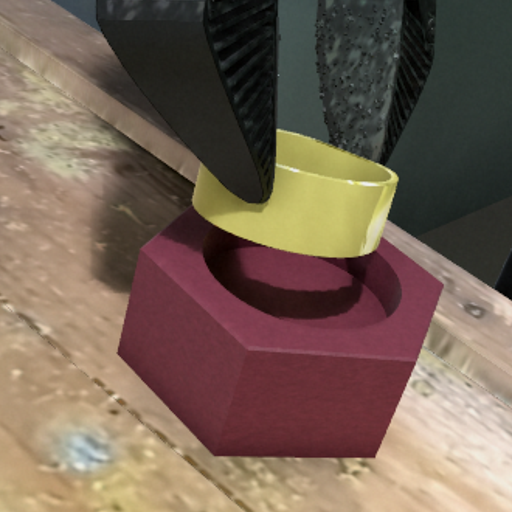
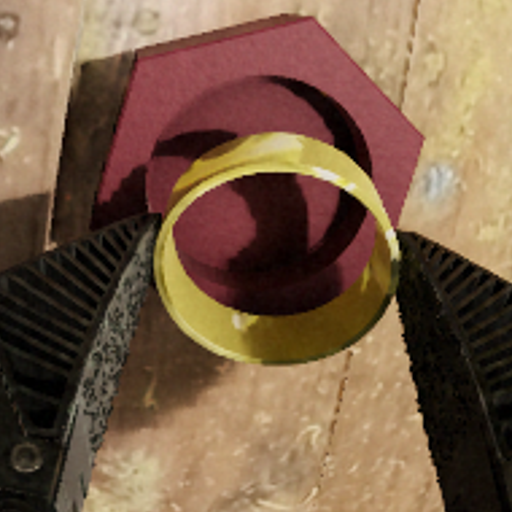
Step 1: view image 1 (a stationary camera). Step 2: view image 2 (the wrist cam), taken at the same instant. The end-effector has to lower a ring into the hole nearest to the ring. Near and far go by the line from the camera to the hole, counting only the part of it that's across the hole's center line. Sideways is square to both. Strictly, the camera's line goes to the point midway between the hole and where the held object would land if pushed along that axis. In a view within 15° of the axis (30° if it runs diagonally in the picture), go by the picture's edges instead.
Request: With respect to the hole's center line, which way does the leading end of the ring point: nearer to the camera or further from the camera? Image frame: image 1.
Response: Nearer
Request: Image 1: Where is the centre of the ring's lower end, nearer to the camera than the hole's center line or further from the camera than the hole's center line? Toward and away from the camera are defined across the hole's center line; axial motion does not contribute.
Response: Further
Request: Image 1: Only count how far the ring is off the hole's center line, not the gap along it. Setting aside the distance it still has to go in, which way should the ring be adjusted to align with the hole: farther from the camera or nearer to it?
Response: Nearer
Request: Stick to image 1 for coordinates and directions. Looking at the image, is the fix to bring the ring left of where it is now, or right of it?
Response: The fix is to bring it right.
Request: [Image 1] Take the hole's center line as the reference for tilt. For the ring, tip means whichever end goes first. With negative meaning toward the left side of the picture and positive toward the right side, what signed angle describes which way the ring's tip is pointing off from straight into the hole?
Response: +2°
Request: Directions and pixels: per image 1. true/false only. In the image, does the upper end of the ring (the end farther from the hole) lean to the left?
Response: true
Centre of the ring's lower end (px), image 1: (287, 222)
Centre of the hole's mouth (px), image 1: (305, 266)
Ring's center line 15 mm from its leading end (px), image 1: (301, 171)
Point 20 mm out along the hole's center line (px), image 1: (326, 205)
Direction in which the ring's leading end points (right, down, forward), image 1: [-0.30, 0.91, 0.28]
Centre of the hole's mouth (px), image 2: (262, 186)
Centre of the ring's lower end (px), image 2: (274, 232)
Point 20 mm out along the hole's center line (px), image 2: (279, 210)
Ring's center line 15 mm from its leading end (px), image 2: (276, 261)
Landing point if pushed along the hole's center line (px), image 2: (266, 219)
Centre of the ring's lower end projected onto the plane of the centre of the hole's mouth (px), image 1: (278, 253)
